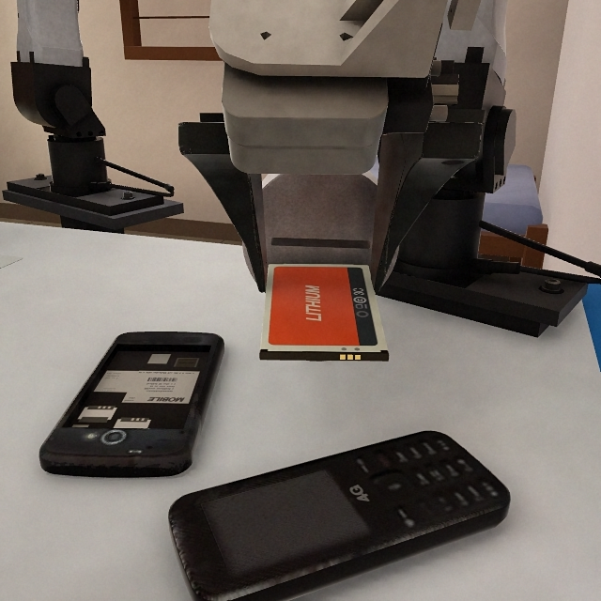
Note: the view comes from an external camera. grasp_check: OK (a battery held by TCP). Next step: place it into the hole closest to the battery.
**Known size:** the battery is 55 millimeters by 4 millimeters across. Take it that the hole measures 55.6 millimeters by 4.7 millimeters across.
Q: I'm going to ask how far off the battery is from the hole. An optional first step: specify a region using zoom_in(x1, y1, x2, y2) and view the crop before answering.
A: zoom_in(240, 180, 430, 370)
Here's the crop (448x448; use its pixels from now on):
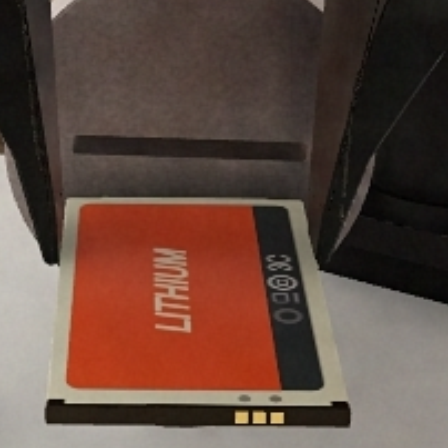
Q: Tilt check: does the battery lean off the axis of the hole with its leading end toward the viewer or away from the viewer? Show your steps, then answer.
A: If it were straight, the battery would be seen about 19° from end-on
It's seen about 26° from end-on
Its tail end leans 26 - 19 = 7° away from the viewer, so its leading end points toward the viewer
Answer: toward
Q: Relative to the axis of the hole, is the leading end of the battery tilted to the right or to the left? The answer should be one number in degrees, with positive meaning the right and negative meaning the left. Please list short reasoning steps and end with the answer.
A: Leading end at (184, 205)
50 mm back along its center line: (191, 313)
If it were straight, that would be at (186, 286)
The difference has a component of 3.9 px to the right
At about 4.97 px/mm, that's 3.9 / 4.97 = 0.8 mm
Its tail end leans asin(0.8 / 50) = 1° that way, so its leading end points to the left
Answer: -1
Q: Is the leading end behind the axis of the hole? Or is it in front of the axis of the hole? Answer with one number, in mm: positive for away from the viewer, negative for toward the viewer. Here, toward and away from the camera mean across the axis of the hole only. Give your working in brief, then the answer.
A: Leading end at (184, 205), hole at (189, 148)
Gap along the axis ≈ 11.3 mm
Pushed straight in, it lands at (183, 190)
Its miss has a component of 41.9 px away from the viewer
Scale that way ≈ 4.01 px/mm
Offset = 41.9 / 4.01 = 10.4 mm
Answer: 10.4
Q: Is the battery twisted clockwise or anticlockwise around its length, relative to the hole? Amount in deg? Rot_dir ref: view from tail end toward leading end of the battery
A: 1° anticlockwise
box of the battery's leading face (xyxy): [69, 196, 299, 214]
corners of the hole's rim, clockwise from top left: (72, 134), (307, 142), (306, 161), (72, 153)
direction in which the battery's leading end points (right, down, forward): [0.00, -0.48, 0.88]
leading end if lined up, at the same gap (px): (190, 162)
